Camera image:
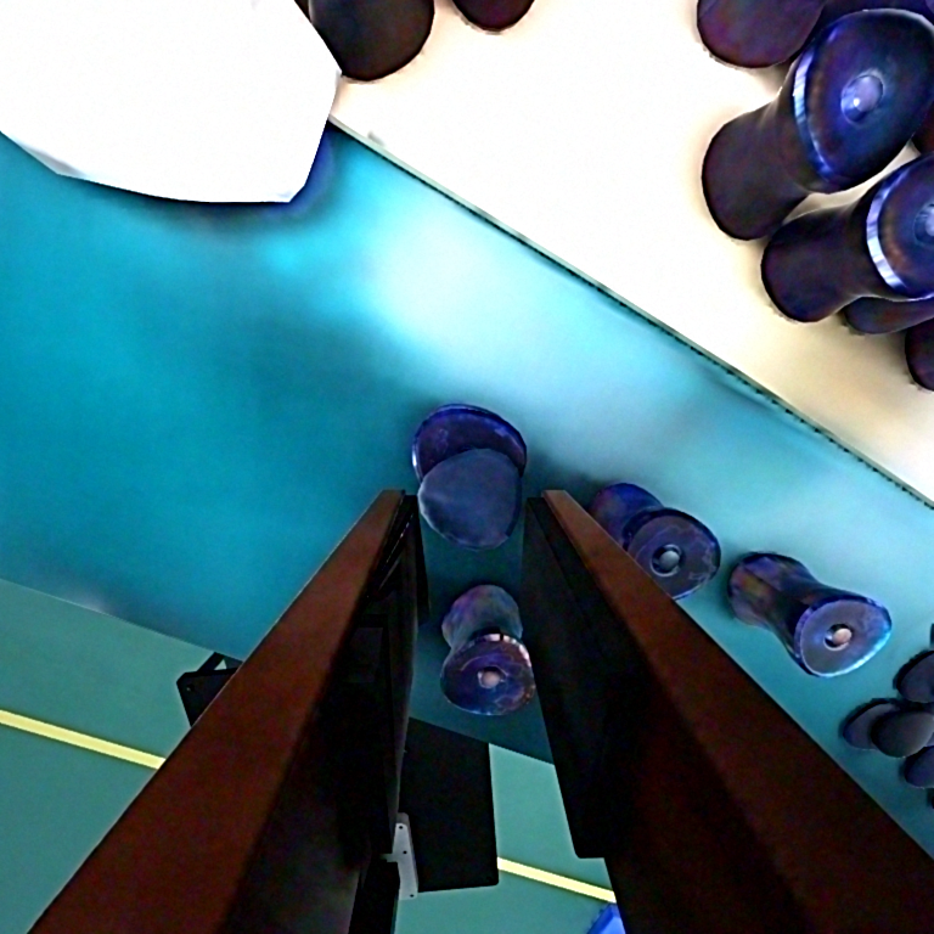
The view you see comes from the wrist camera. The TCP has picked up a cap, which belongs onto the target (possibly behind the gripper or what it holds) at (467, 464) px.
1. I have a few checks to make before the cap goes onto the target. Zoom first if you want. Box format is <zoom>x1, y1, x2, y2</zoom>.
<zoom>360, 340, 660, 640</zoom>
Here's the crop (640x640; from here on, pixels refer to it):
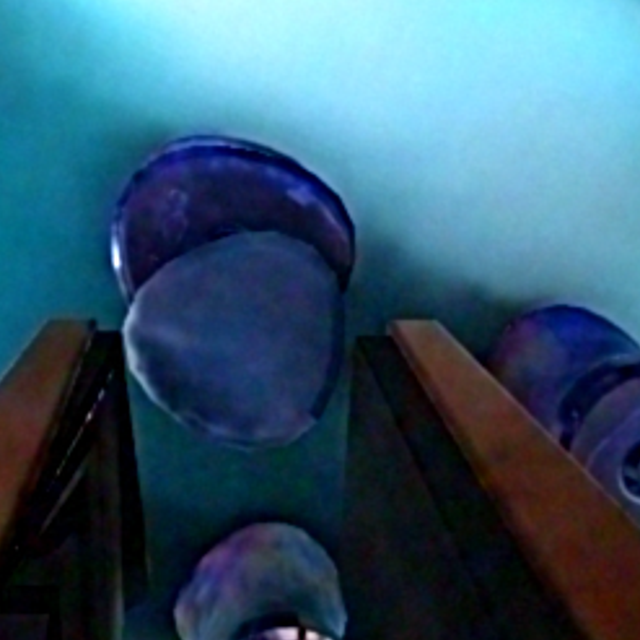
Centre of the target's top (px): (229, 265)
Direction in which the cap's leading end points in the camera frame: [-0.03, -0.12, 0.99]
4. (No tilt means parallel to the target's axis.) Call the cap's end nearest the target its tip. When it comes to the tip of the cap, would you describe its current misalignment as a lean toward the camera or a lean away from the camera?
Away
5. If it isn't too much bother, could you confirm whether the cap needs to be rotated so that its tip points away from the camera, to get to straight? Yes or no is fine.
No
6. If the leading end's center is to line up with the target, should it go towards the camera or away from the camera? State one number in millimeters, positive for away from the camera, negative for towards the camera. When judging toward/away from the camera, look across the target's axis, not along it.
-6
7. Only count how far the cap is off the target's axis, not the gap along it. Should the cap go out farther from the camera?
No
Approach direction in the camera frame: [-0.03, -0.22, 0.97]
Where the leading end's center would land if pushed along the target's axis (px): (239, 327)
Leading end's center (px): (240, 338)
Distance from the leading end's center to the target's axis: 6 mm
